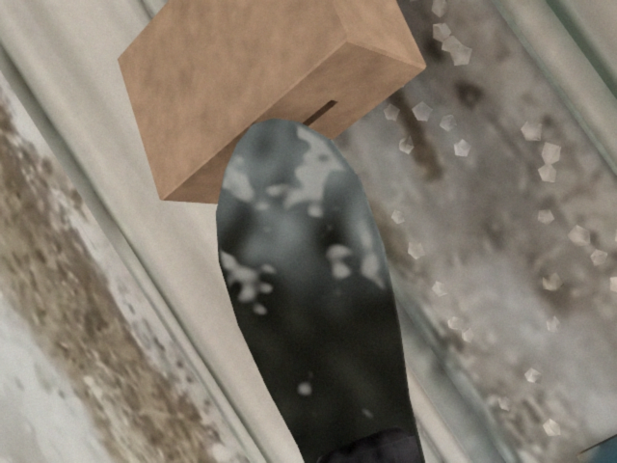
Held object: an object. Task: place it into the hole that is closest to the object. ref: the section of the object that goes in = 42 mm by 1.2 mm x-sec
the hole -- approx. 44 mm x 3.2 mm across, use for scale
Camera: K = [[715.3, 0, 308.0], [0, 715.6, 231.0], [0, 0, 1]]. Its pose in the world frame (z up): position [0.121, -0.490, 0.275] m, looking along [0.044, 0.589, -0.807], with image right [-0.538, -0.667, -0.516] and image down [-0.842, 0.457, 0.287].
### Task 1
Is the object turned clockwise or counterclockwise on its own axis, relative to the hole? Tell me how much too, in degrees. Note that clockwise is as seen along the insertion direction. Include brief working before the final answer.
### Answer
Across its leading end, its midline runs from (240, 133) to (268, 115)
Matched to the hole, that would run from (243, 134) to (265, 114)
So it's rolled about 11° clockwise
So: clockwise, 11 deg
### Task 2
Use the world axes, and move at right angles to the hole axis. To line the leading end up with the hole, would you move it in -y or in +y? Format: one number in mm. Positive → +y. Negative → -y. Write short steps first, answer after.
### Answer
Move right ≈ 4.5 mm, along [-0.21, -0.78, -0.59]
Move away from the camera ≈ 22.5 mm, along [-0.27, 0.63, -0.73]
y: 4.5 × -0.78 + 22.5 × 0.63 = 10.7 mm
So: 10.7
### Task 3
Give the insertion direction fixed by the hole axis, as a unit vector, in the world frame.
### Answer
[0.94, 0.00, -0.34]
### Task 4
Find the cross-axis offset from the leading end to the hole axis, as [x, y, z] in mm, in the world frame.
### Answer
[-7.0, 10.6, -19.2]
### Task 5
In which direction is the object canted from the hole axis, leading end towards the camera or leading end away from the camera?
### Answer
away
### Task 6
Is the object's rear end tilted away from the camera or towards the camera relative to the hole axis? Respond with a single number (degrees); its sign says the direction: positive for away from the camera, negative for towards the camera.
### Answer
-5
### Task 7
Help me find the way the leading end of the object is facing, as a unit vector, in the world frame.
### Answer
[0.91, 0.03, -0.42]
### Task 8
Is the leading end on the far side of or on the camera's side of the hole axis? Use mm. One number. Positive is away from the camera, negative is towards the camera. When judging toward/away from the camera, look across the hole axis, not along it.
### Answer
-22.5
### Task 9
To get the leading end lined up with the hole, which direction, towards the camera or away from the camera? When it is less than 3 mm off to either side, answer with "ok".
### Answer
away
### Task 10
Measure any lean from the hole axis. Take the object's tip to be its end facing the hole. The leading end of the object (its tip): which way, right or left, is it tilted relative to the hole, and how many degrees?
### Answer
Right, 2°
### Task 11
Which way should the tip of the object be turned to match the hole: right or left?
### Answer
Left
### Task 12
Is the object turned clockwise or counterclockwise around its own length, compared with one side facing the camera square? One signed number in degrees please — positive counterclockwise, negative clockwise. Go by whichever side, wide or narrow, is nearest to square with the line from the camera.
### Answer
29
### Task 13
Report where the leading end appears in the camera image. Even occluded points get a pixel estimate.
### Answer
(254, 124)
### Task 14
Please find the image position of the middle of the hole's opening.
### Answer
(280, 145)
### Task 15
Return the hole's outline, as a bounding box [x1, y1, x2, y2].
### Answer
[227, 99, 338, 184]
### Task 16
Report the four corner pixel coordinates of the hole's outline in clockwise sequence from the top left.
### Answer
(227, 183), (331, 99), (338, 101), (235, 184)
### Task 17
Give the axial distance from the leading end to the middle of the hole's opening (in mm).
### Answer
3.2 mm
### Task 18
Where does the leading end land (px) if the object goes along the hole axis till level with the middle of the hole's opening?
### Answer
(250, 113)
